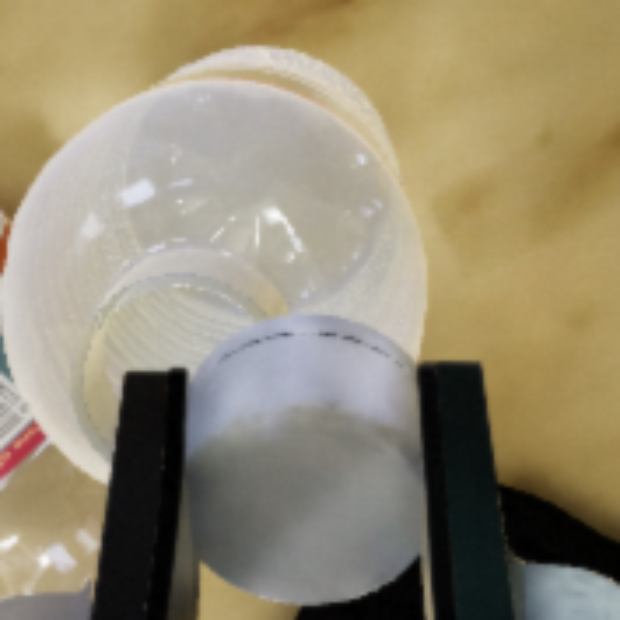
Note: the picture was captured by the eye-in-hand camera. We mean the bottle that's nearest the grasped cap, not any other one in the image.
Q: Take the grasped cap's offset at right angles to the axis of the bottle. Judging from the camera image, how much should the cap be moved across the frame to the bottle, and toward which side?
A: 15.4 mm toward the left
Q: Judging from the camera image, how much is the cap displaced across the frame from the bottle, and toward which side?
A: 15.4 mm toward the right
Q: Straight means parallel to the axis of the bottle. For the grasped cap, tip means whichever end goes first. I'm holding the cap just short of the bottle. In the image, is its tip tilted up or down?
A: Up
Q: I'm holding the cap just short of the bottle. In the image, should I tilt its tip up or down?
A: Down
